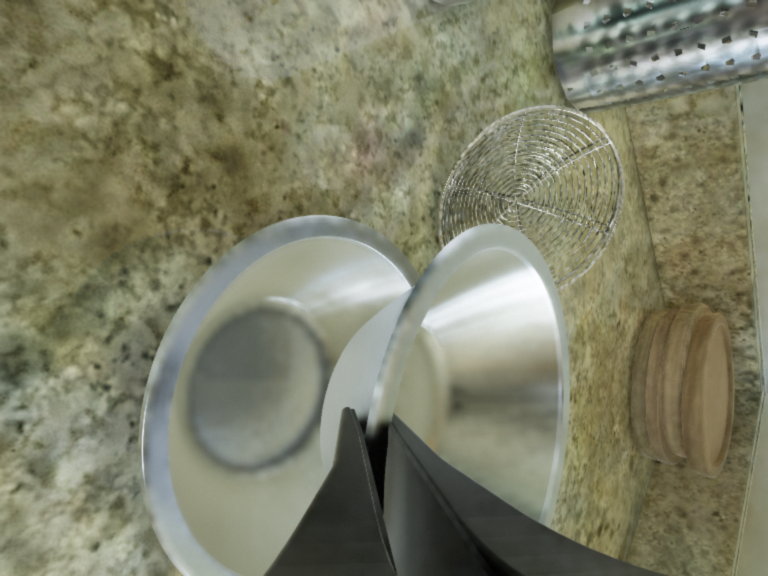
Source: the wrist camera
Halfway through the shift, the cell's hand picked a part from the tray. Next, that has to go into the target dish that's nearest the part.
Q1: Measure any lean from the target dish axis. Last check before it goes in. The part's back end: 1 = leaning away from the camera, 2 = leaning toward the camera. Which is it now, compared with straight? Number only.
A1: 1
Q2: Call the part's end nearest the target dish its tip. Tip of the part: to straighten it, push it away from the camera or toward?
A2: Away
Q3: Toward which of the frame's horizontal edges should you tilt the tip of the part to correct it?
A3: Toward the top edge
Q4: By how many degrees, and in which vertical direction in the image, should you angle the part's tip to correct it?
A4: 2° up
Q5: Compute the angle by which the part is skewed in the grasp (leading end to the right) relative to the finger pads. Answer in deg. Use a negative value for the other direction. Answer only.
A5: -43
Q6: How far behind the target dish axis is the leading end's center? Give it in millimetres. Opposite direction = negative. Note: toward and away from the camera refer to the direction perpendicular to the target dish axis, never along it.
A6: 19.7
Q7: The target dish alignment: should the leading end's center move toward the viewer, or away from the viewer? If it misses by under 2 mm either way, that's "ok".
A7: toward
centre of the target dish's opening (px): (333, 405)
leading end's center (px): (385, 410)
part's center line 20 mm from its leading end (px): (428, 420)
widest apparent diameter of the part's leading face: 198 px
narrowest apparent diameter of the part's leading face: 114 px
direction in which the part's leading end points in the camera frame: [-0.79, -0.03, 0.61]
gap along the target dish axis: 8.6 mm
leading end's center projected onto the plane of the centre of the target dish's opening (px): (369, 406)
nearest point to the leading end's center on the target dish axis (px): (349, 409)
